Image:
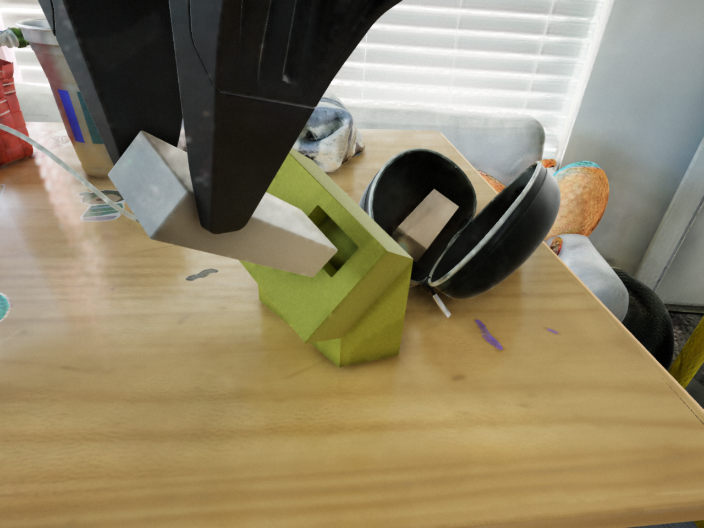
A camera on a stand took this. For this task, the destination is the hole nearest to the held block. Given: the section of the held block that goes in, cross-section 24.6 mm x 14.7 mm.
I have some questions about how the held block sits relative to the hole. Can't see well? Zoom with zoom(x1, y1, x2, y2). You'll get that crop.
zoom(60, 80, 380, 400)
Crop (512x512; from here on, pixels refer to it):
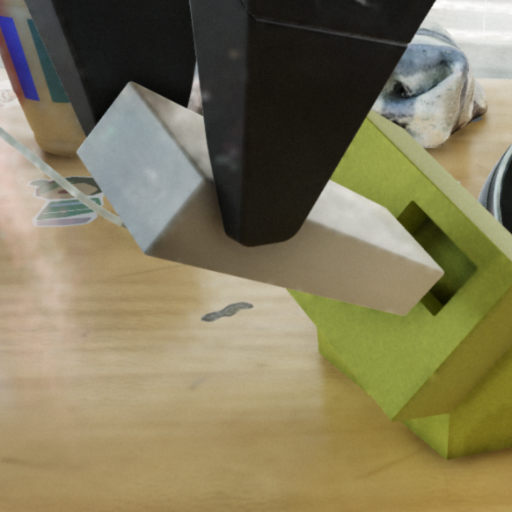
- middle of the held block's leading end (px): (395, 261)
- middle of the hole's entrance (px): (423, 257)
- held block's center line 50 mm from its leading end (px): (252, 208)
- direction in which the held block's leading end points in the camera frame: [0.41, 0.14, 0.90]
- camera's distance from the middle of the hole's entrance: 17.8 cm
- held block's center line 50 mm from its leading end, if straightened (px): (246, 225)
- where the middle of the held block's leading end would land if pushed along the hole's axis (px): (420, 267)
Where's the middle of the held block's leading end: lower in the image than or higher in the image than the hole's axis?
lower
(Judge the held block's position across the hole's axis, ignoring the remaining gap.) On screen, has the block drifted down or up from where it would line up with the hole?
Down
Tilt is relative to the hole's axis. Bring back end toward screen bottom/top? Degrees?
Toward screen bottom, 4°
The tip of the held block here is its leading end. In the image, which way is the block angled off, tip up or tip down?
Tip down
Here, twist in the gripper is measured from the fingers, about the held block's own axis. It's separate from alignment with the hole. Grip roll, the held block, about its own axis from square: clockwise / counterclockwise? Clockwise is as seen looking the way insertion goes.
clockwise
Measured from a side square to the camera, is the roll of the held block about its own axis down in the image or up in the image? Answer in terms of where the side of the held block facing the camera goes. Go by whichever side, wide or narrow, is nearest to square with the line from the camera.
down
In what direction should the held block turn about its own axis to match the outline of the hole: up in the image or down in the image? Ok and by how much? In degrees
0 deg
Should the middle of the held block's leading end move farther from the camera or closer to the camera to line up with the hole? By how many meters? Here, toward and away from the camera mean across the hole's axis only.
closer, 0.0002 m
